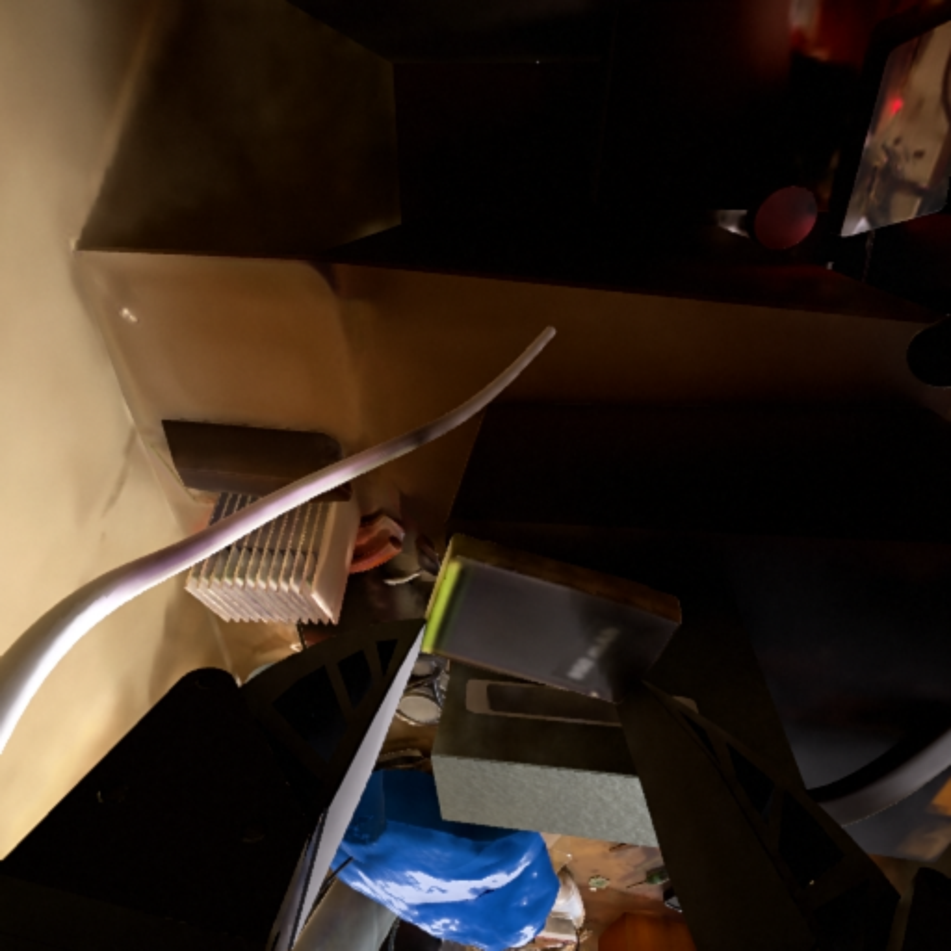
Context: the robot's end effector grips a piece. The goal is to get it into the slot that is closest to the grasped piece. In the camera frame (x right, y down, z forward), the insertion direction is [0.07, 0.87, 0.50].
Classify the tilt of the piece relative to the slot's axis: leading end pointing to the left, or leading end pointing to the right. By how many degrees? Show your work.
Leading end at (522, 671)
30 mm back along its center line: (552, 595)
If it were straight, that would be at (519, 586)
The difference has a component of 33.4 px to the right
At about 4.23 px/mm, that's 33.4 / 4.23 = 7.9 mm
Its back end leans asin(7.9 / 30) = 15° that way, so its leading end points to the left
Final answer: 15° left

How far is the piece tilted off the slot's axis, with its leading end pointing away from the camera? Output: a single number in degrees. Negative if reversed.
3

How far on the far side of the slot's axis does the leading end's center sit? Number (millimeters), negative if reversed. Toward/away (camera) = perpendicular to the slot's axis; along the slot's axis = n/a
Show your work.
Leading end at (522, 671), slot at (578, 704)
Gap along the axis ≈ 36.7 mm
Pushed straight in, it lands at (525, 754)
Its miss has a component of 53.4 px nearer to the camera
Scale that way ≈ 2.89 px/mm
Offset = 53.4 / 2.89 = 18.5 mm
Final answer: -18.5

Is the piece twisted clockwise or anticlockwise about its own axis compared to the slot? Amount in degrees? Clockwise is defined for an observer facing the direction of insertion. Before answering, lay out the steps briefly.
Across its leading end, its midline runs from (428, 648) to (616, 695)
Matched to the slot, that would run from (429, 647) to (616, 696)
So it's rolled about 1° anticlockwise
Final answer: 1° anticlockwise
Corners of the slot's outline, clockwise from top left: (487, 683), (674, 699), (679, 728), (483, 710)
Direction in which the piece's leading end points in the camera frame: [-0.19, 0.81, 0.56]
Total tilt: 16°
